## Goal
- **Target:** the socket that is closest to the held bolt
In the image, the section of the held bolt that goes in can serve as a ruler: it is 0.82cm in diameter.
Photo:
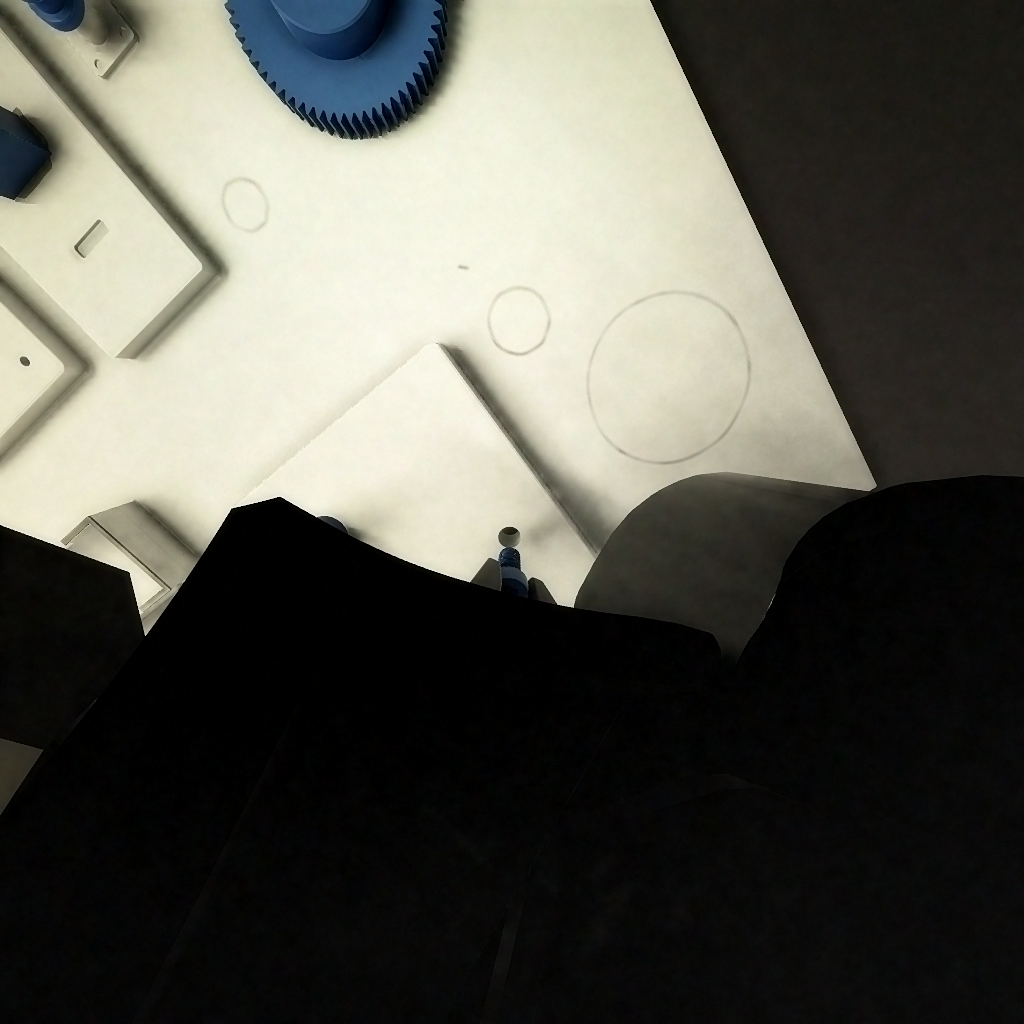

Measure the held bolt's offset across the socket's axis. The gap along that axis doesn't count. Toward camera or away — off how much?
3.4 mm away from the camera.
